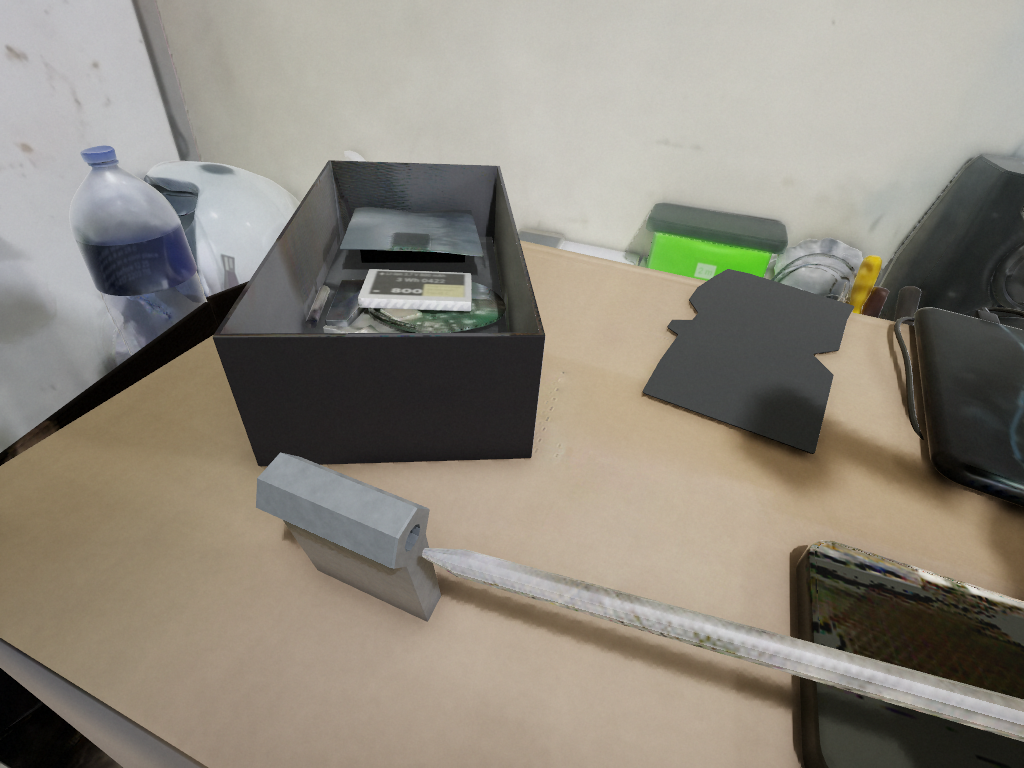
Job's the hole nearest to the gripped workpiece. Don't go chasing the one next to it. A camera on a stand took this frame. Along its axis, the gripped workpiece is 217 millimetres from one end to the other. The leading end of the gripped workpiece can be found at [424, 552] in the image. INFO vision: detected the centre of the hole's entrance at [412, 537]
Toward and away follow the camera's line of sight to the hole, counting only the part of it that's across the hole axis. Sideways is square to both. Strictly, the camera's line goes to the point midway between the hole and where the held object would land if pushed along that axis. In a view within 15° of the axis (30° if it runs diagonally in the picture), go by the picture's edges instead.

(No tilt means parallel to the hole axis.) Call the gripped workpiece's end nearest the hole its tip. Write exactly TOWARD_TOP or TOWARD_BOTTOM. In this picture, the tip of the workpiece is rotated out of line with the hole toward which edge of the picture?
TOWARD_BOTTOM

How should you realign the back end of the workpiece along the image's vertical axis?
Tilt it down

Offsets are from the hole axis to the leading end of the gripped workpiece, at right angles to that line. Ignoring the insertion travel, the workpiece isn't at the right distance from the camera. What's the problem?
It's too close to the camera.

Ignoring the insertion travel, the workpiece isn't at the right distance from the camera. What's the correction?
Move it farther from the camera.

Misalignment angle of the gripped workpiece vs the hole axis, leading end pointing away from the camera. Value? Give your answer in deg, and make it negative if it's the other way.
6.5

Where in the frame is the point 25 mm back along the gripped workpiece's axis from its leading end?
[536, 583]

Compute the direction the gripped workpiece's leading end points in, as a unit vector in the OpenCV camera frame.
[-0.93, -0.13, 0.34]

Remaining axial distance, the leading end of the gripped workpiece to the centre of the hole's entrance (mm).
4 mm

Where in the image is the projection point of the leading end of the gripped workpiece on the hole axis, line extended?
[430, 545]

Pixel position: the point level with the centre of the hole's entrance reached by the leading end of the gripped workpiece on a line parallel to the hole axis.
[406, 545]

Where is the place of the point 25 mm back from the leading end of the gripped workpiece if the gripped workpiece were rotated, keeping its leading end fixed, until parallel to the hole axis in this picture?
[534, 599]

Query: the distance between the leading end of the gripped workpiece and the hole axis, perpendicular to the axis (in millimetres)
2
